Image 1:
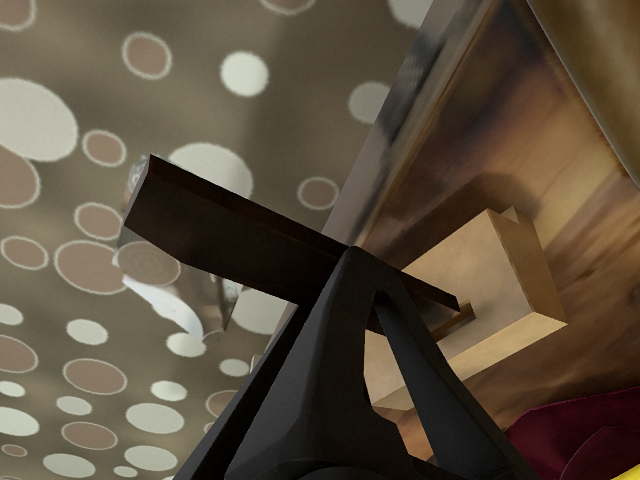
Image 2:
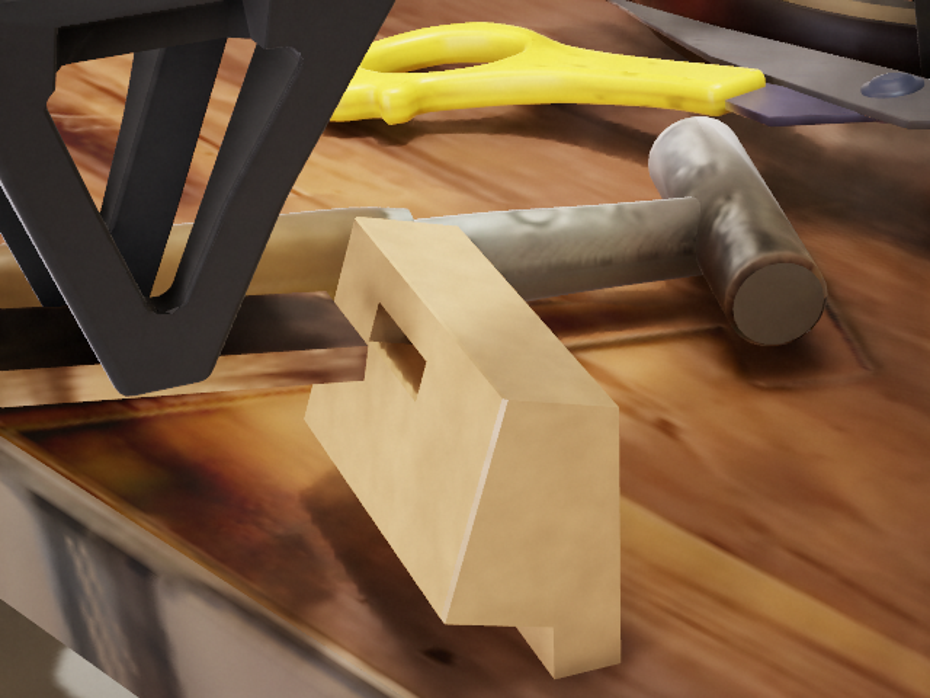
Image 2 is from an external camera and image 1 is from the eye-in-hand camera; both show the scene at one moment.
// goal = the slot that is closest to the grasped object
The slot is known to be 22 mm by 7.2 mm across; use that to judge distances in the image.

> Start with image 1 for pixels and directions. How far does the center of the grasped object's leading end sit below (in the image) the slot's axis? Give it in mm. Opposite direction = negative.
0
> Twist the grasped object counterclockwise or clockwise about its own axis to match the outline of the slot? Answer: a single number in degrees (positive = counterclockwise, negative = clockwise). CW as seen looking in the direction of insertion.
-1
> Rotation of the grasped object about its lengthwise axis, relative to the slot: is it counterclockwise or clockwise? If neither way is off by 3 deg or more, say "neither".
neither
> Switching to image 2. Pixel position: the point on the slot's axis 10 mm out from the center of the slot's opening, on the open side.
(339, 346)
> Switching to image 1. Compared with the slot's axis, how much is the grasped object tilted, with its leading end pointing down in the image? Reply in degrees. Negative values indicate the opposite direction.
5
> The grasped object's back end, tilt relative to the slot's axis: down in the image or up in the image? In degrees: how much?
up, 5 deg
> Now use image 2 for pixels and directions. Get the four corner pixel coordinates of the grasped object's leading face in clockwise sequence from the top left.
(326, 291), (371, 345), (367, 380), (322, 324)
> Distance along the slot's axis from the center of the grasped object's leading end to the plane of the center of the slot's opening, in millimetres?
9 mm
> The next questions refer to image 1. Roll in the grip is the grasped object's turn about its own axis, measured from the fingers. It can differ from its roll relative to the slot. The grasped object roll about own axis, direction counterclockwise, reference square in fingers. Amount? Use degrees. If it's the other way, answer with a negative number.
1
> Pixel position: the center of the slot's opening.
(445, 324)
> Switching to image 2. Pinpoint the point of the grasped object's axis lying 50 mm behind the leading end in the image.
(38, 354)
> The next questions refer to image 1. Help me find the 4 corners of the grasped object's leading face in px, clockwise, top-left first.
(407, 329), (456, 296), (461, 313), (411, 345)
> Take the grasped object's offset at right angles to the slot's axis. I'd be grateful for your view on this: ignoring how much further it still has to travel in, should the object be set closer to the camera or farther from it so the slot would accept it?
farther
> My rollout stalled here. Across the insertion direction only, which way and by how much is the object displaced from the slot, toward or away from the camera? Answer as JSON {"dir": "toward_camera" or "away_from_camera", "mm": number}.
{"dir": "toward_camera", "mm": 2}
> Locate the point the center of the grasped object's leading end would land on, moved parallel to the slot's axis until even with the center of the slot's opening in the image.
(450, 326)
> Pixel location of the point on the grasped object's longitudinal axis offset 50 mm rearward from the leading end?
(303, 267)
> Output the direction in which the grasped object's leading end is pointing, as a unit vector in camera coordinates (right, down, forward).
[0.78, 0.35, 0.52]
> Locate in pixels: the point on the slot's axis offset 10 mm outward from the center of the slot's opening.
(425, 319)
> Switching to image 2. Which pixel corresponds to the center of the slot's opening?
(397, 351)
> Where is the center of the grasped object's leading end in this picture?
(346, 335)
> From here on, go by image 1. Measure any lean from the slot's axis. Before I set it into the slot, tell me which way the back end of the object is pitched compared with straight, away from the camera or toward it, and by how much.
Away from the camera by 6°
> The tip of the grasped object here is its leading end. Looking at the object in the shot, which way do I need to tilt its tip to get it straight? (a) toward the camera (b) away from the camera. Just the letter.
b
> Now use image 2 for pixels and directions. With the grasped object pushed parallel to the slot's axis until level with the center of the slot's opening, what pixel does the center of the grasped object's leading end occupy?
(395, 338)
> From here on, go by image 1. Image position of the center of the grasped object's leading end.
(433, 321)
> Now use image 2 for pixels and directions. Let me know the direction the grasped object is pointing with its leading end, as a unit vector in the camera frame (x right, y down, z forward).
[0.92, -0.06, 0.40]
